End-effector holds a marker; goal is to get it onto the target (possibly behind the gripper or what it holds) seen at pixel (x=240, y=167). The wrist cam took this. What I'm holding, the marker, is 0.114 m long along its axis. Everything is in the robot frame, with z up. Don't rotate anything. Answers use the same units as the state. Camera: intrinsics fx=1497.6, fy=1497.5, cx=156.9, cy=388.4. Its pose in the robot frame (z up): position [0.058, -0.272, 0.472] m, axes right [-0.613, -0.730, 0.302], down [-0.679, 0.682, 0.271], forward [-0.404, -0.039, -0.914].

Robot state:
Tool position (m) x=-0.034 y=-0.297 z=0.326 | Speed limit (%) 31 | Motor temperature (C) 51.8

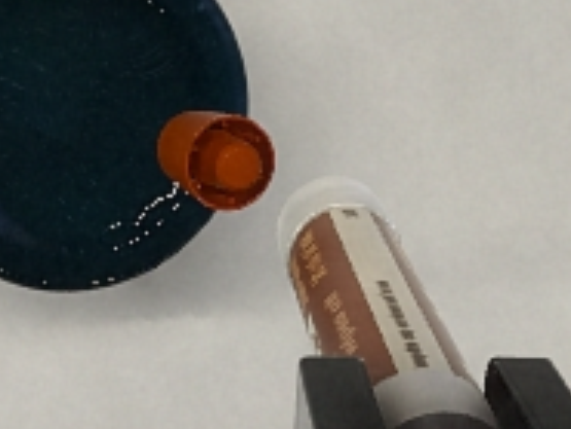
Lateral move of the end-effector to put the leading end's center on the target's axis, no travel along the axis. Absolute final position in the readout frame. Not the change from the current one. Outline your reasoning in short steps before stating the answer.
Now at x=-0.034 y=-0.297 z=0.326
Move by x=0.005 y=-0.002 z=0.000
x: -0.034 + 0.005 = -0.029
y: -0.297 - 0.002 = -0.299
z: 0.326 + 0.000 = 0.326
Answer: x=-0.029 y=-0.299 z=0.326
